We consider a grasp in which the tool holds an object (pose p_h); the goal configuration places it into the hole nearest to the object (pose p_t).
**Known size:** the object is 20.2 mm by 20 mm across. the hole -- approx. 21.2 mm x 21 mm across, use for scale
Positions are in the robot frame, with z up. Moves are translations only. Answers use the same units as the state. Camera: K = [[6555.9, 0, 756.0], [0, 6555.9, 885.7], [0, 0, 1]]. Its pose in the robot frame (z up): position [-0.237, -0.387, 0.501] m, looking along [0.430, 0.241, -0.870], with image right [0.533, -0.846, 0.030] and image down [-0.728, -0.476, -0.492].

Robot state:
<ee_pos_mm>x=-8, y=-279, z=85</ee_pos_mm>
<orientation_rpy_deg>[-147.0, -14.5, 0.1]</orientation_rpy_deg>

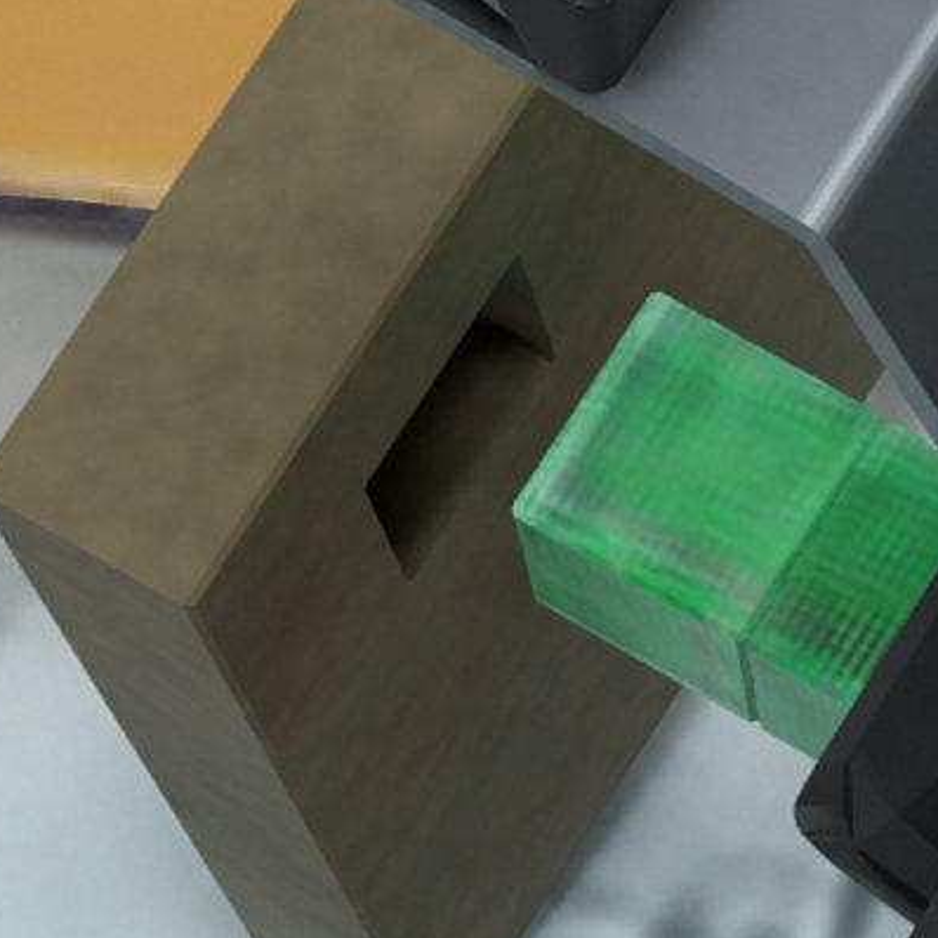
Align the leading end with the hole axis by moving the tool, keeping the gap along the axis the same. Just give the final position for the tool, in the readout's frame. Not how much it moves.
x=-11, y=-279, z=84
